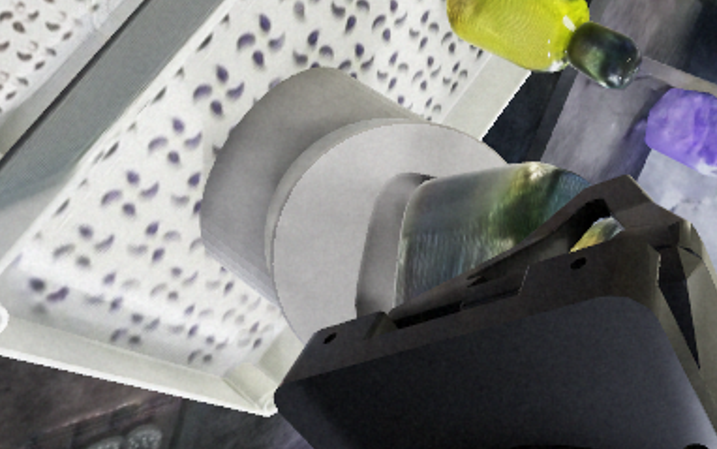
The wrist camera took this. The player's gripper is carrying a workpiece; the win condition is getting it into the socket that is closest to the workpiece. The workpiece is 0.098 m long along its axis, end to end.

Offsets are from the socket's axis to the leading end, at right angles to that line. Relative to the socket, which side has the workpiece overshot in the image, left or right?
Right

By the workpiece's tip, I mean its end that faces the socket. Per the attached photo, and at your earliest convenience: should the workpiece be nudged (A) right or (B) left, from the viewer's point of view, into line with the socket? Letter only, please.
B

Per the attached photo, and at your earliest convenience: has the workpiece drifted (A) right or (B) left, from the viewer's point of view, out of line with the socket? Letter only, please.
A

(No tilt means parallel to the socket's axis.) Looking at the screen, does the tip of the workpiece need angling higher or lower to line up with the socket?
Higher

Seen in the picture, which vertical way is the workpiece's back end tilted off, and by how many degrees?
Up, 10°

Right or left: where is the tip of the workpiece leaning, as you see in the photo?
left
